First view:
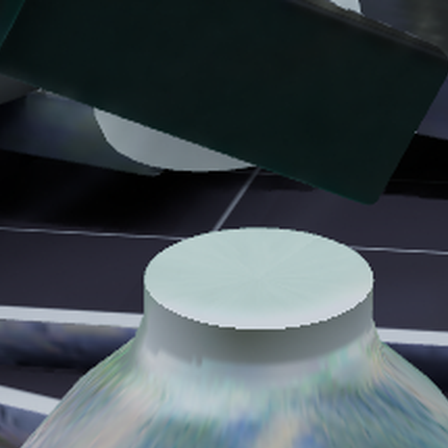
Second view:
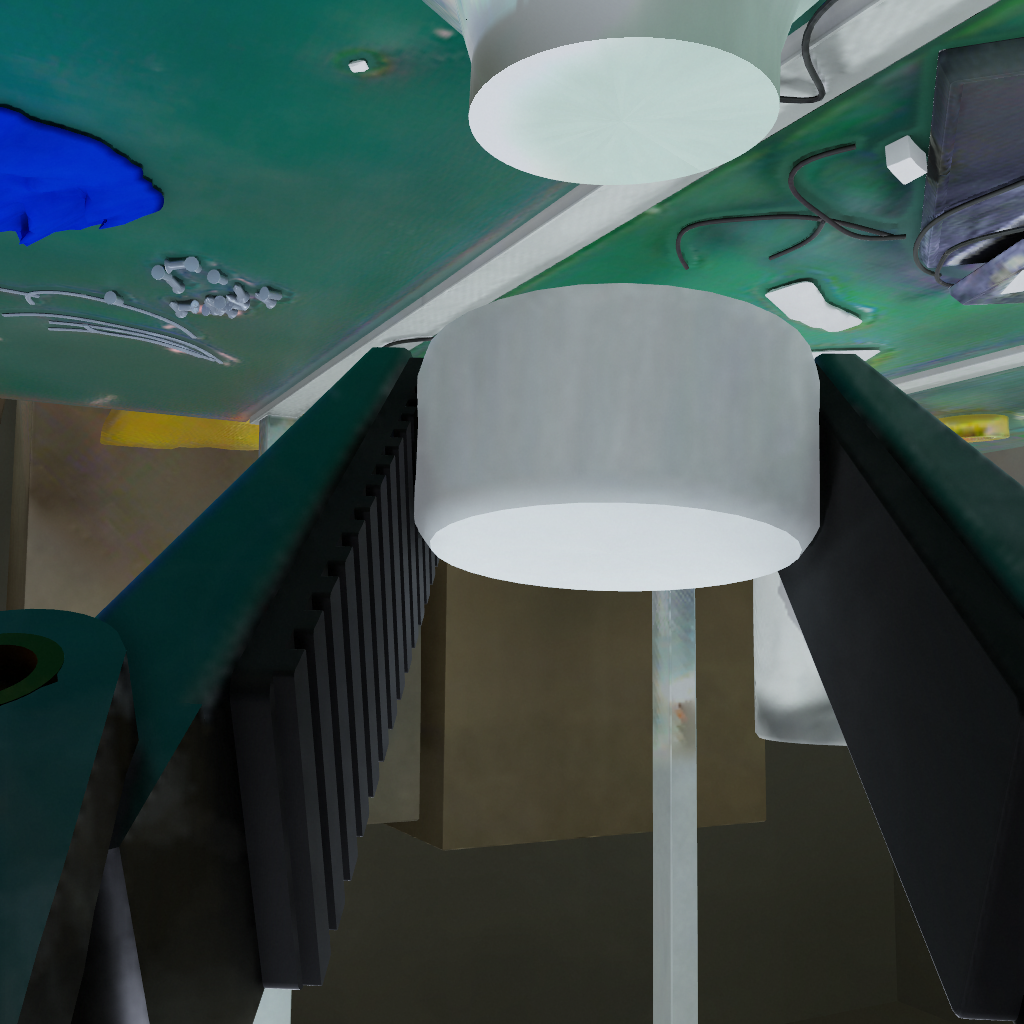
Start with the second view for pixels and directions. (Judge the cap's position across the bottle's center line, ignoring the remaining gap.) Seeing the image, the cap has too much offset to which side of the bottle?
The left
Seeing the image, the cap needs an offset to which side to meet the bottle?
The right
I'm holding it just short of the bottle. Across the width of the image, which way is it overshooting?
To the left.
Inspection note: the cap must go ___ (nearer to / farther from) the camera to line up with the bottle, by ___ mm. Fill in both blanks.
Farther from, 3.7 mm
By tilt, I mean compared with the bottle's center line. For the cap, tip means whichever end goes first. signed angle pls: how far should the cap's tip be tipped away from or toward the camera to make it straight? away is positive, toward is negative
-9°
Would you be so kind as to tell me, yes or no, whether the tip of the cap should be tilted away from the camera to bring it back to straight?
No
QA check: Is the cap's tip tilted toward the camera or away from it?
The tip is tilted 9° away from the camera.
